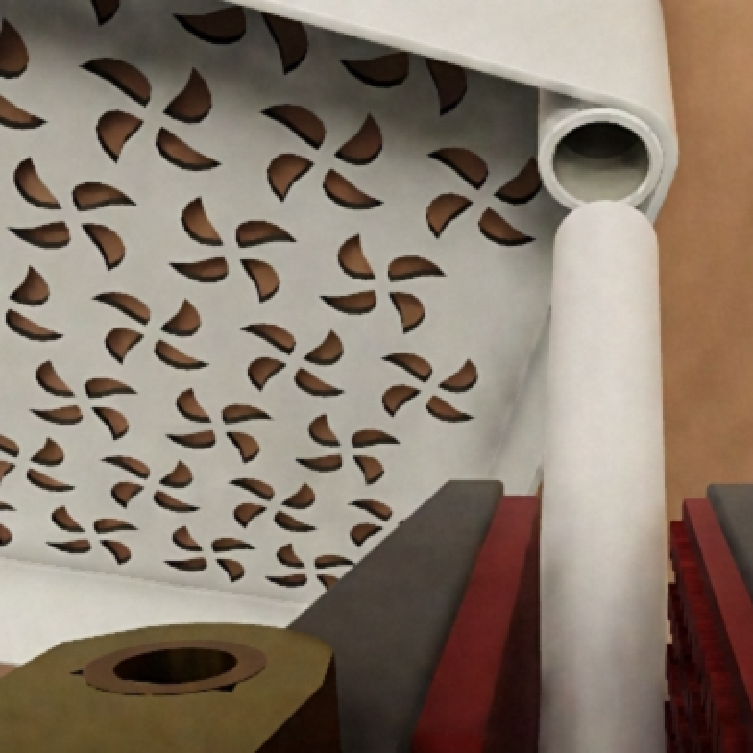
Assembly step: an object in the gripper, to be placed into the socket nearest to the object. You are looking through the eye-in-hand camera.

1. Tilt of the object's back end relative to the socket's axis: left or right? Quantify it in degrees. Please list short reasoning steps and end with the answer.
Leading end at (605, 246)
50 mm back along its center line: (603, 561)
If it were straight, that would be at (612, 609)
The difference has a component of 8.6 px left
At about 10.19 px/mm, that's 8.6 / 10.19 = 0.8 mm
Its back end leans asin(0.8 / 50) = 1° that way, so its leading end points right
=> Left, 1°
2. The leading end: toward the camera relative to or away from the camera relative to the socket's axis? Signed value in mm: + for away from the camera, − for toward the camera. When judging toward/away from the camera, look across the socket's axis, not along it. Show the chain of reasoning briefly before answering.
Leading end at (605, 246), socket at (600, 166)
Gap along the axis ≈ 20.4 mm
Pushed straight in, it lands at (603, 126)
Its miss has a component of 39.4 px toward the camera
Scale that way ≈ 6.85 px/mm
Offset = 39.4 / 6.85 = 5.8 mm
=> -5.8
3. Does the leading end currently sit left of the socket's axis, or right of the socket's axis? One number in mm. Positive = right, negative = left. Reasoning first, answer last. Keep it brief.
Leading end at (605, 246), socket at (600, 166)
Gap along the axis ≈ 20.4 mm
Pushed straight in, it lands at (603, 126)
Its miss has a component of 3.4 px right
Scale that way ≈ 7.92 px/mm
Offset = 3.4 / 7.92 = 0.4 mm
=> 0.4
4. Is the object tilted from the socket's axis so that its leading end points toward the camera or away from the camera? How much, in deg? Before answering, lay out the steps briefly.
Leading end at (605, 246)
50 mm back along its center line: (603, 561)
If it were straight, that would be at (612, 609)
The difference has a component of 42.6 px toward the camera
At about 5.66 px/mm, that's 42.6 / 5.66 = 7.5 mm
Its back end leans asin(7.5 / 50) = 9° that way, so its leading end points away from the camera
=> Away, 9°
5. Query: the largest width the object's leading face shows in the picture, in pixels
104 px
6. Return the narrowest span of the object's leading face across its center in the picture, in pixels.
93 px
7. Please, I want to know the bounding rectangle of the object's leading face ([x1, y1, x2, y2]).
[554, 198, 657, 291]
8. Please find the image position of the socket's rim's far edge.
(601, 206)
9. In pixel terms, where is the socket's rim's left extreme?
(552, 167)
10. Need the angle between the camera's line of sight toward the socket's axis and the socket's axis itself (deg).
40°
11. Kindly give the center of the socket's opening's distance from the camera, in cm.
18.2 cm
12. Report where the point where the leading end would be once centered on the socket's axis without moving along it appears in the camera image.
(602, 284)
